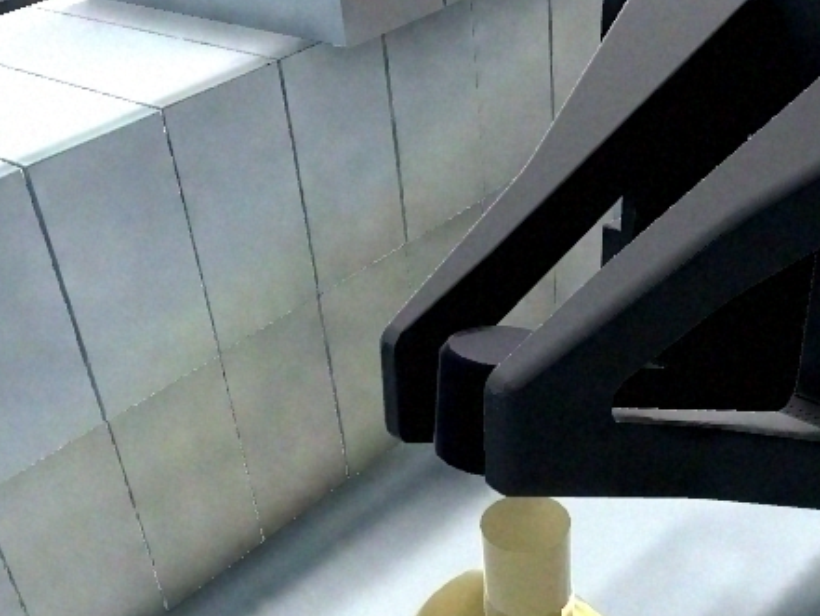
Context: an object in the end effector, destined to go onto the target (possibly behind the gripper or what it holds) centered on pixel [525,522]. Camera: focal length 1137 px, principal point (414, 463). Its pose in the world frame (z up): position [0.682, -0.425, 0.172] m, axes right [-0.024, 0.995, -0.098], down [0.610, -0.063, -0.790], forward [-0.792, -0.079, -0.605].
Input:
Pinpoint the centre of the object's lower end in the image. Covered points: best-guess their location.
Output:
(495, 452)
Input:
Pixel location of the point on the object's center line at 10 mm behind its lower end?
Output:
(501, 376)
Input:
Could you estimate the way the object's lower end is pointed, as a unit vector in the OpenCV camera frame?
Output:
[-0.04, 0.89, 0.45]
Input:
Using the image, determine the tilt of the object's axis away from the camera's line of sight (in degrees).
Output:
64
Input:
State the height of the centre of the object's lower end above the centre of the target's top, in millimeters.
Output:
10.7
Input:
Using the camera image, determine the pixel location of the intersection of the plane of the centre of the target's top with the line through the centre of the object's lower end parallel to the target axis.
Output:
(500, 519)
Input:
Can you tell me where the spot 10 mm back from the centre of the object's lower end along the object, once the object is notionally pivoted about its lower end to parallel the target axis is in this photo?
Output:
(490, 384)
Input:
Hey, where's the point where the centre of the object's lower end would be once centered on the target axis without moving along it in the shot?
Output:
(521, 455)
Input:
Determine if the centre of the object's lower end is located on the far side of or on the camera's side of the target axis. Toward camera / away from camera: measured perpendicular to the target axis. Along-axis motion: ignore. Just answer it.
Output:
Far side
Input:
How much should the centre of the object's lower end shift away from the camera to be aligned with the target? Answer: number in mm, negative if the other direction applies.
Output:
-0.9
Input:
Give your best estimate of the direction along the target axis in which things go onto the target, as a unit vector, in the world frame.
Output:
[0.00, 0.00, -1.00]
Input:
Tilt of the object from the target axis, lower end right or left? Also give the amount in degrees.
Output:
8° left
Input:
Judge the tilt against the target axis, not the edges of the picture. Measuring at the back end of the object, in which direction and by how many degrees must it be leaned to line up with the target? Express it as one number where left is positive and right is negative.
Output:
+8°
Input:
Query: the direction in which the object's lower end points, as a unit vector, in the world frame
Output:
[0.18, -0.14, -0.97]
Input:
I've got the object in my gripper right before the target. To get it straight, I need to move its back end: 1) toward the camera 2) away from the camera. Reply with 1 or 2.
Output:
1
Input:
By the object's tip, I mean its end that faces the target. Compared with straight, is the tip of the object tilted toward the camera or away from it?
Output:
The tip is tilted 11° toward the camera.
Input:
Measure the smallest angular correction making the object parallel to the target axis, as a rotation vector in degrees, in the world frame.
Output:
[8, 11, 0]
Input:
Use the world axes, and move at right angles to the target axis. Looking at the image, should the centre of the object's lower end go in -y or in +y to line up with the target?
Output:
+y
